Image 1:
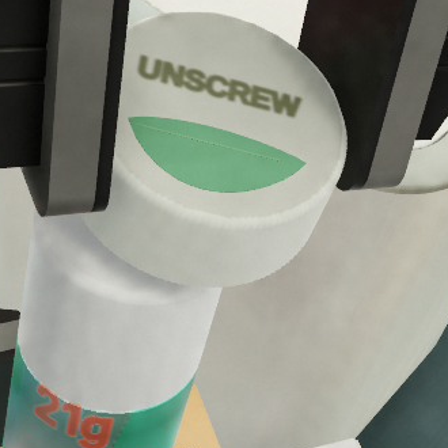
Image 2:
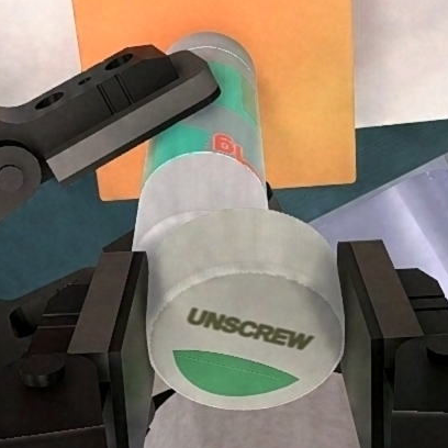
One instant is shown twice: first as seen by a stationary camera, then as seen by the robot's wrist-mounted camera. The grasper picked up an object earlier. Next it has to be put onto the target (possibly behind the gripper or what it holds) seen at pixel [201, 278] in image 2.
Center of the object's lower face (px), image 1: (195, 177)
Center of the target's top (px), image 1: (137, 220)
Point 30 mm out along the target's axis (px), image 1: (176, 34)
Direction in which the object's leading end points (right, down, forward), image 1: [-0.37, 0.50, 0.78]
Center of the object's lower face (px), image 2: (243, 283)
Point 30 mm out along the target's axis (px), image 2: (197, 390)
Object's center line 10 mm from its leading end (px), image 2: (245, 326)
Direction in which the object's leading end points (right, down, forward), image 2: [-0.04, -0.60, 0.80]
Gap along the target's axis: 5.0 mm
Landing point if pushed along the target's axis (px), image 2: (243, 267)
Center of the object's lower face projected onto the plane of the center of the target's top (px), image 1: (188, 205)
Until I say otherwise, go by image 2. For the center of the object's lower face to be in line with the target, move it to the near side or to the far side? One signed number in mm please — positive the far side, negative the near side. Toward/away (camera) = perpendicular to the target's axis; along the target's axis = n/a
2.2
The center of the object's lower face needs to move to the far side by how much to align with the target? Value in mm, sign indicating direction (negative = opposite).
2.2
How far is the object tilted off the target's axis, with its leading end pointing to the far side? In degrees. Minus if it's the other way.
-10
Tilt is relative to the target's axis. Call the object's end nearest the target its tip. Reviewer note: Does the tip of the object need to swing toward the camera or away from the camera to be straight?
The tip needs to swing 10° away from the camera.
